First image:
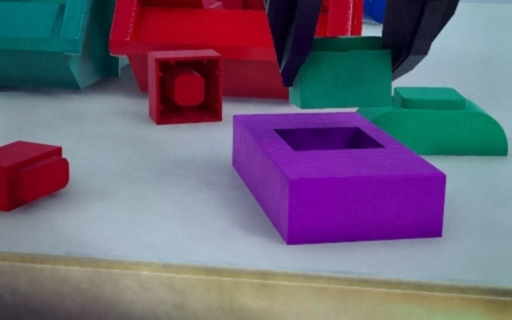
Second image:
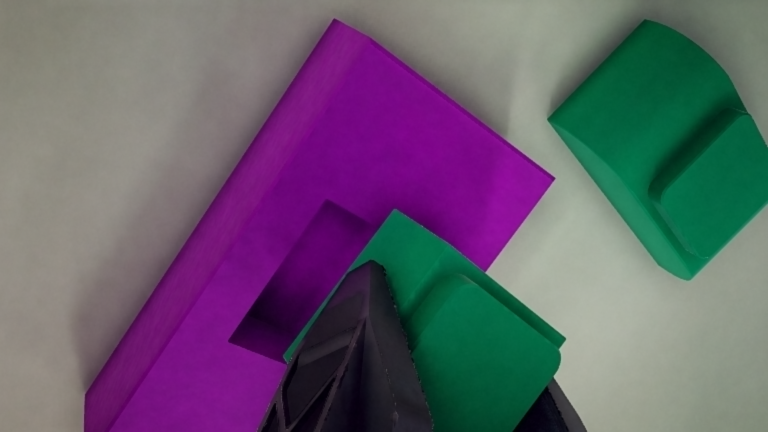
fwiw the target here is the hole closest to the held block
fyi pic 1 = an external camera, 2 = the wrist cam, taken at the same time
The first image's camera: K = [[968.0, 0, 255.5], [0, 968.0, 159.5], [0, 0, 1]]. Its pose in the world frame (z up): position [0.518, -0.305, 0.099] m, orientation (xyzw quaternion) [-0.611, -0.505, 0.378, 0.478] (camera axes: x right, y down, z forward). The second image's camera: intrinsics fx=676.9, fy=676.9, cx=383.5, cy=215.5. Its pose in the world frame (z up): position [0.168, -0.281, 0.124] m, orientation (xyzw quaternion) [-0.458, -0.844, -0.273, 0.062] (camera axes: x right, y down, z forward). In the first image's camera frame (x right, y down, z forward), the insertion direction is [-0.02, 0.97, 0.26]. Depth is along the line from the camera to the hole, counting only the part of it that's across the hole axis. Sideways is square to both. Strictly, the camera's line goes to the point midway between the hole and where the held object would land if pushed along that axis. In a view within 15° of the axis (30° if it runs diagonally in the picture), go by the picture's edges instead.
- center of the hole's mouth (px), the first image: (327, 138)
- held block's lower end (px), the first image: (338, 104)
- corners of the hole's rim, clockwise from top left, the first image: (272, 129), (357, 126), (386, 148), (294, 151)
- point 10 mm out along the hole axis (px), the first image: (328, 109)
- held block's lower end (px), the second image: (400, 323)
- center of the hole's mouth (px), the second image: (344, 304)
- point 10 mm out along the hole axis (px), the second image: (362, 333)
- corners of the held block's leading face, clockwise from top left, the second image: (394, 207), (503, 295), (405, 425), (282, 355)
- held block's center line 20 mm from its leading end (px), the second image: (457, 379)
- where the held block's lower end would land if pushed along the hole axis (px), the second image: (379, 293)
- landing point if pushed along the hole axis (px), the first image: (337, 134)
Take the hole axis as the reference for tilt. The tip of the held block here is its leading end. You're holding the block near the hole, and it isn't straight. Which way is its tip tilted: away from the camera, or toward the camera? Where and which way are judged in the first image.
toward
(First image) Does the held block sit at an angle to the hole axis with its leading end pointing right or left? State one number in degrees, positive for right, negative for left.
3
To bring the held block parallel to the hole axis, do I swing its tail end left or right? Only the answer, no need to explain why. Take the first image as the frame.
right
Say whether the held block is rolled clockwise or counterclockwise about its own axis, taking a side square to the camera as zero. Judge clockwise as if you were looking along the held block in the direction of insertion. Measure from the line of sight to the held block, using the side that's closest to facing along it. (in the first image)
counterclockwise
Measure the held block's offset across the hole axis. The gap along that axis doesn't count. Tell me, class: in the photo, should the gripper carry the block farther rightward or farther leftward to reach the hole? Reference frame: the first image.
It should carry it farther leftward.
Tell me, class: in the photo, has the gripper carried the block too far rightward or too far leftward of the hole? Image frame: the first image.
It has carried it too far rightward.
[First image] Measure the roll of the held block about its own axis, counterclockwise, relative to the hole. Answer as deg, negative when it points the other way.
-6
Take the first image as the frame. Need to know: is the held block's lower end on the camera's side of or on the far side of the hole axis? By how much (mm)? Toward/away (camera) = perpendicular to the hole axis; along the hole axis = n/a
far side, 6.2 mm
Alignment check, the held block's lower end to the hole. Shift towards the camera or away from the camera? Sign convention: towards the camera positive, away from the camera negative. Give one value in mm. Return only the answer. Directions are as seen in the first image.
6.2
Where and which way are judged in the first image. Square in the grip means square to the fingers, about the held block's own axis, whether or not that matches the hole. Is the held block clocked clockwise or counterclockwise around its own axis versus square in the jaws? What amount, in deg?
clockwise, 6°
